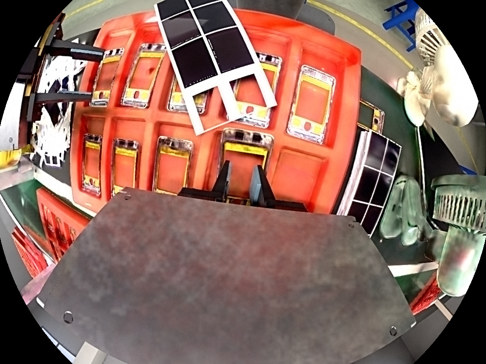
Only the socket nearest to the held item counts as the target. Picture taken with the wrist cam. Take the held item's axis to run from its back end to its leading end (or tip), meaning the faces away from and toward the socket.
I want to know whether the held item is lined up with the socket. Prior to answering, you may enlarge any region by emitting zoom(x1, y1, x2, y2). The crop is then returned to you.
zoom(180, 40, 410, 270)
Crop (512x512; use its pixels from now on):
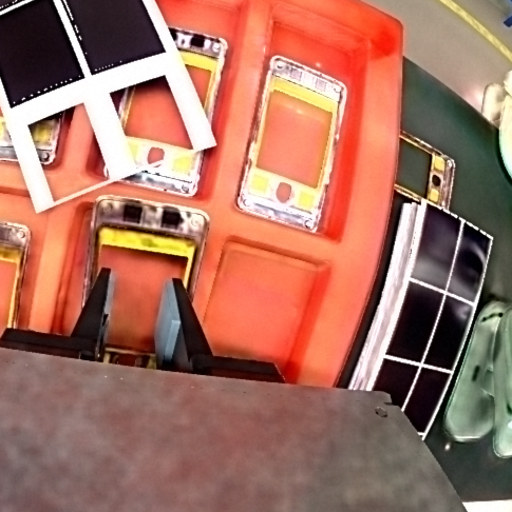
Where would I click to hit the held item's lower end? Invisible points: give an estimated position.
(136, 304)
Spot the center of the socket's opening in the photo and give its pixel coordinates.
(112, 333)
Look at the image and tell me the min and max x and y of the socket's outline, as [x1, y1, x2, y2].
[38, 199, 201, 446]
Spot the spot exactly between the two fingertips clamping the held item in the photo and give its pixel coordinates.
(136, 304)
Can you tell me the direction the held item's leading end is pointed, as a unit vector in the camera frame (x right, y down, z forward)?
[-0.01, -0.42, 0.91]
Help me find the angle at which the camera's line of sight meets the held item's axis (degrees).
23°
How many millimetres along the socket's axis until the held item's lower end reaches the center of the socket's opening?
18.5 mm
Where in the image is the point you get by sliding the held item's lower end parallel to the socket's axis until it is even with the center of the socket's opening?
(136, 296)
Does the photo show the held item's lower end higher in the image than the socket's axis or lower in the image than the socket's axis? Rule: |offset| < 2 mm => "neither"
Higher
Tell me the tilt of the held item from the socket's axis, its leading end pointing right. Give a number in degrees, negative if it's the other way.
-1
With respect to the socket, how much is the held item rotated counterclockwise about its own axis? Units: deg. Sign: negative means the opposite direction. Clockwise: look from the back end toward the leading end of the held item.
3
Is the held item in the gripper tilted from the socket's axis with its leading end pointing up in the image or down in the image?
Up
